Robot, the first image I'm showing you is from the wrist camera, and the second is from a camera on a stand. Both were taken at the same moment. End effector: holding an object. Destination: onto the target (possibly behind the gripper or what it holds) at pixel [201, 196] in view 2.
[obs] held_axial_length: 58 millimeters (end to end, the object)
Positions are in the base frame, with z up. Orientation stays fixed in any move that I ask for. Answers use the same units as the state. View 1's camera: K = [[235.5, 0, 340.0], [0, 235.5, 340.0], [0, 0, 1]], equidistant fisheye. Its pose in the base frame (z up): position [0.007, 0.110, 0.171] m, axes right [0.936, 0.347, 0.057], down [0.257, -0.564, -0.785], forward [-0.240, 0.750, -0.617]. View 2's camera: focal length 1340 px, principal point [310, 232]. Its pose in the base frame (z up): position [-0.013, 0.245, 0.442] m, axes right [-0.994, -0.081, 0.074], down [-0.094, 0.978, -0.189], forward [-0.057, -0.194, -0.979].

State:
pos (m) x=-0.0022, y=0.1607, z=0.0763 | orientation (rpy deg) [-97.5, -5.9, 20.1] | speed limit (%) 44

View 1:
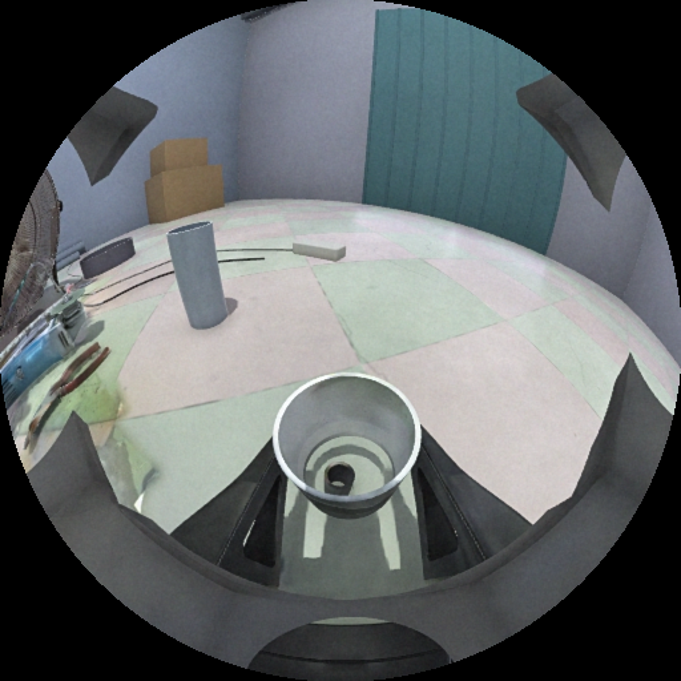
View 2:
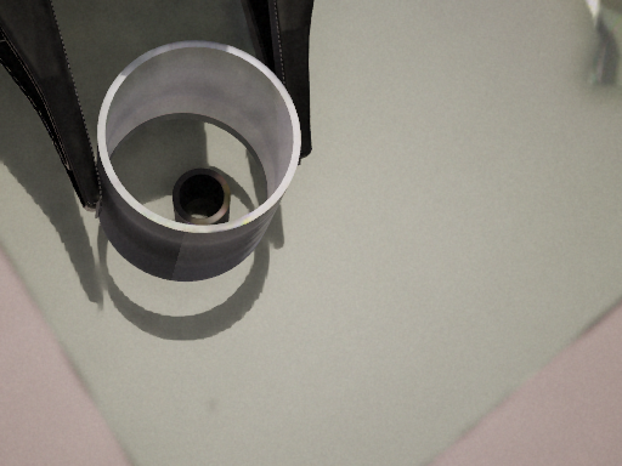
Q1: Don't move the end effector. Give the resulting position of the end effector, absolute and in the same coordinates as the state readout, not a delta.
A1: x=-0.0022, y=0.1607, z=0.0763
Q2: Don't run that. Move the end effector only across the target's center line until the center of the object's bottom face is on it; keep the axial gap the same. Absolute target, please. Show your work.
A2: Now at x=-0.0022, y=0.1607, z=0.0763
Move by x=-0.0051, y=-0.0012, z=0.0000
x: -0.0022 - 0.0051 = -0.0073
y: 0.1607 - 0.0012 = 0.1595
z: 0.0763 + 0.0000 = 0.0763
So: x=-0.0073, y=0.1595, z=0.0763
